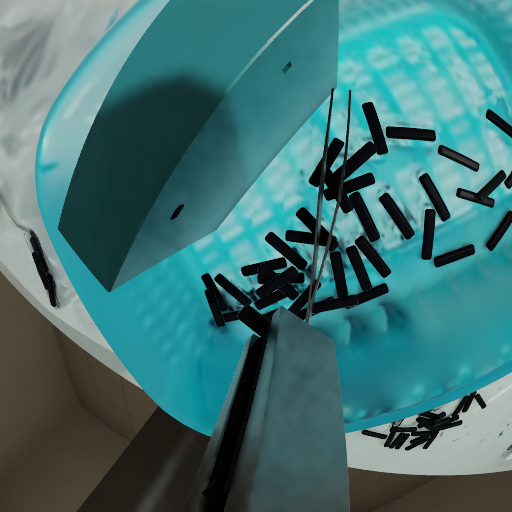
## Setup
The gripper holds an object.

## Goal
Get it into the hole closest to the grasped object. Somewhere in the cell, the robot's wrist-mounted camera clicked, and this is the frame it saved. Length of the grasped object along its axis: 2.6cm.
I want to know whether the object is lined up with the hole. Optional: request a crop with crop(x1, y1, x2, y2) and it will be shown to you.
crop(60, 130, 280, 350)
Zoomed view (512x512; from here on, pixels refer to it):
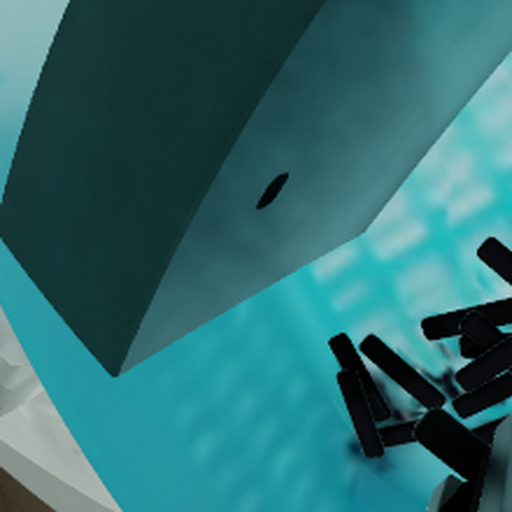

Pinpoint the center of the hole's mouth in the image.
[272, 191]

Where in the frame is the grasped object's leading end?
[421, 417]

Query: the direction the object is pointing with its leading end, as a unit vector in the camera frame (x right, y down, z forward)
[-0.77, -0.63, 0.04]

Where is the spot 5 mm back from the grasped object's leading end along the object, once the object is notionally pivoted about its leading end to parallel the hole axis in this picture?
[451, 444]

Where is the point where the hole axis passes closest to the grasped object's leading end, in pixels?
[465, 369]

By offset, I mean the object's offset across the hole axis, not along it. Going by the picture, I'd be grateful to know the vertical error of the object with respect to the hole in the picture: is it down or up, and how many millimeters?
Down, 8.0 mm
